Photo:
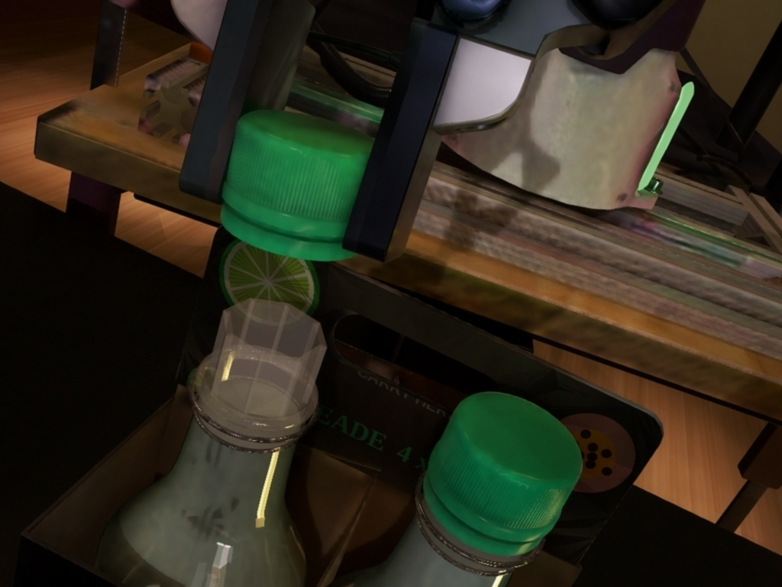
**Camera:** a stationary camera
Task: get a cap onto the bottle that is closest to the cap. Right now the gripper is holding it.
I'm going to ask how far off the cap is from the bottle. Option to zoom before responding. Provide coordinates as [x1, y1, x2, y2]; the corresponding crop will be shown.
[70, 70, 430, 430]
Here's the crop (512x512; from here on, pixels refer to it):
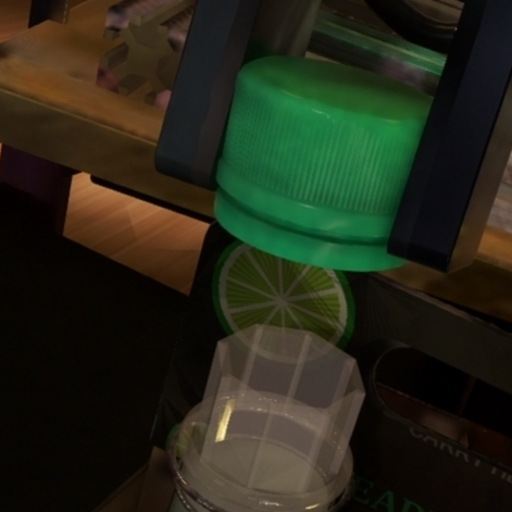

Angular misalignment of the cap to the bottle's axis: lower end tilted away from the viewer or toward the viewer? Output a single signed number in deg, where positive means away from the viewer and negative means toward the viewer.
-6

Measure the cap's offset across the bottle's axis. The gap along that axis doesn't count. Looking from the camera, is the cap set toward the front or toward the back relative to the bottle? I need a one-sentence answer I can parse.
It is set toward the front.

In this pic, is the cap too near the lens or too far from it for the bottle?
Too near

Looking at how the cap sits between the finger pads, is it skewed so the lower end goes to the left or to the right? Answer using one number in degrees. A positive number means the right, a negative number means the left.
1

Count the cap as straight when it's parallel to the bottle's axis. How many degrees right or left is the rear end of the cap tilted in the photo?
4° left.

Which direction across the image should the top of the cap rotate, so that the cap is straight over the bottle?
Right
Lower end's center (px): [316, 229]
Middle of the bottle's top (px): [291, 367]
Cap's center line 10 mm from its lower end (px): [333, 151]
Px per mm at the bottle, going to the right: 7.4
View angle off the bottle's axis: 57°
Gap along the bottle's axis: 23 mm
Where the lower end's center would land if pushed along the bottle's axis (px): [272, 378]
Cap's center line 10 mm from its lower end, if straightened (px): [337, 156]
